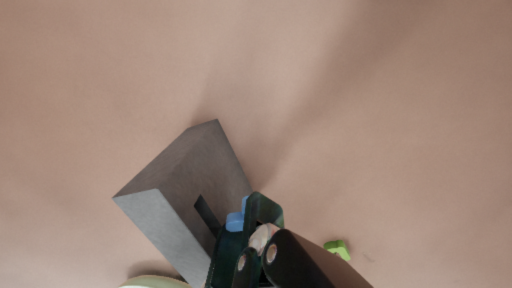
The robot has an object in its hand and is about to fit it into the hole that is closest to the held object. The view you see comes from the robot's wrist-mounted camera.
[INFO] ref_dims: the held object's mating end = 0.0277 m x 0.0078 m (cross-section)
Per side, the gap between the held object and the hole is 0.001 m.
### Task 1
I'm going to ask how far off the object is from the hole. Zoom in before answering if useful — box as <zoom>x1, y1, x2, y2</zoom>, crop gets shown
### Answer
<zoom>150, 180, 250, 280</zoom>
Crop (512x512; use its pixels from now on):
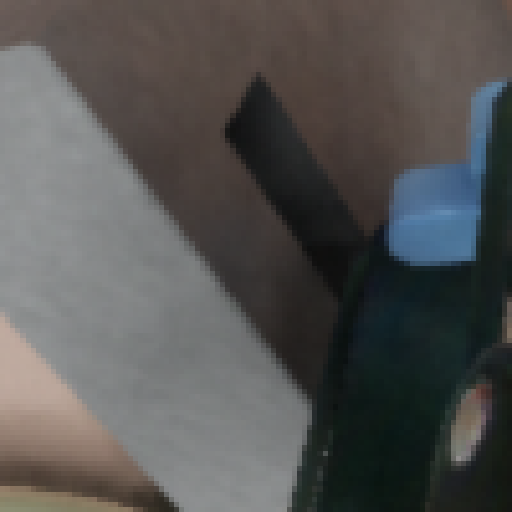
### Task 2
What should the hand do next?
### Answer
Tilt the object's back end 16° toward the camera, pivoting on its leading end. Move the object 4.7 mm up in the image and 5.0 mm toward the camera. Then guide it straight in.
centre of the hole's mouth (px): (301, 190)
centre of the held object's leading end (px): (391, 220)
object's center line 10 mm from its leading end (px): (473, 208)
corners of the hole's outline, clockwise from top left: (258, 70), (367, 238), (342, 307), (222, 133)
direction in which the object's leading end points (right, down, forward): [-0.98, 0.17, 0.06]
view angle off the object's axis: 76°
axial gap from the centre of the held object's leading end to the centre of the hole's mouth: 9.0 mm
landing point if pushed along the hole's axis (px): (327, 228)
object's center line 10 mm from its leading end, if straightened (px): (466, 210)
